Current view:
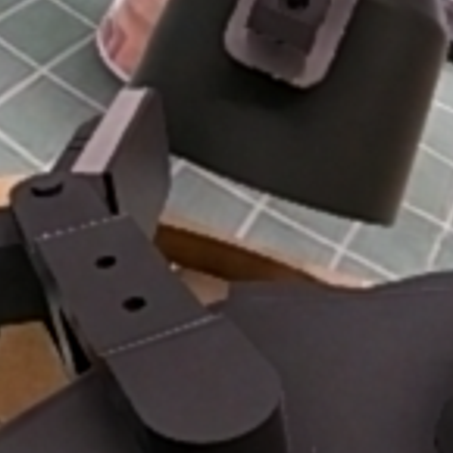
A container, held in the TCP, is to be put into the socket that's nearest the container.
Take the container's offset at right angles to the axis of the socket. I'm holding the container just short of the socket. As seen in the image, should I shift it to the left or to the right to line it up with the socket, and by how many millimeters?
To the right, 4 mm
